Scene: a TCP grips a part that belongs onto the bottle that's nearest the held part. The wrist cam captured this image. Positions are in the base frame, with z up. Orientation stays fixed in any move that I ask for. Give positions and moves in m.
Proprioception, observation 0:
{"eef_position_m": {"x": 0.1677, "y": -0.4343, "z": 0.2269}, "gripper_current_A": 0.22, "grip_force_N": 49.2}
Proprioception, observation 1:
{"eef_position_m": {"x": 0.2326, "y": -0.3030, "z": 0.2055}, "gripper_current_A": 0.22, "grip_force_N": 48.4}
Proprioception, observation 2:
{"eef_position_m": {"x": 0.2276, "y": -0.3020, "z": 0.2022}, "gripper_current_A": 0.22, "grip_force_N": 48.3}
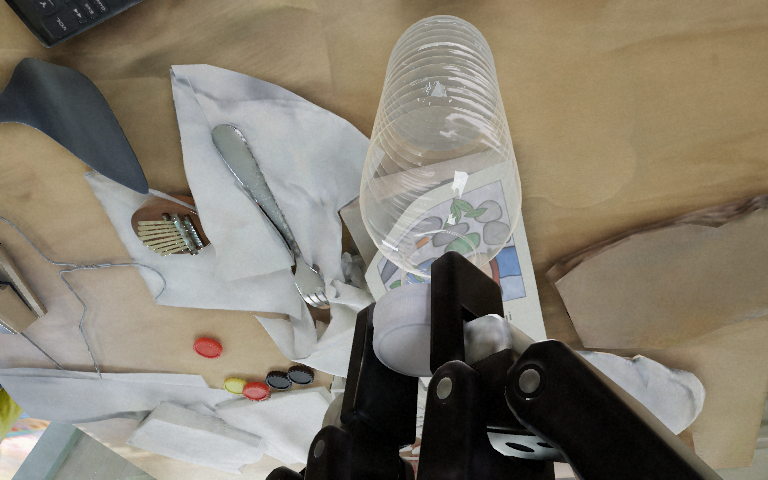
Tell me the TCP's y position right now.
-0.3020
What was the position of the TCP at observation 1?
{"x": 0.2326, "y": -0.3030, "z": 0.2055}
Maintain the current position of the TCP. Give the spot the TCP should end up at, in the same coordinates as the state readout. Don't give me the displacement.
{"x": 0.2276, "y": -0.3020, "z": 0.2022}
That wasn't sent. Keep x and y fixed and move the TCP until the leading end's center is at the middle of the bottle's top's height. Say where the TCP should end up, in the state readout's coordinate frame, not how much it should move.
{"x": 0.2276, "y": -0.3020, "z": 0.1778}
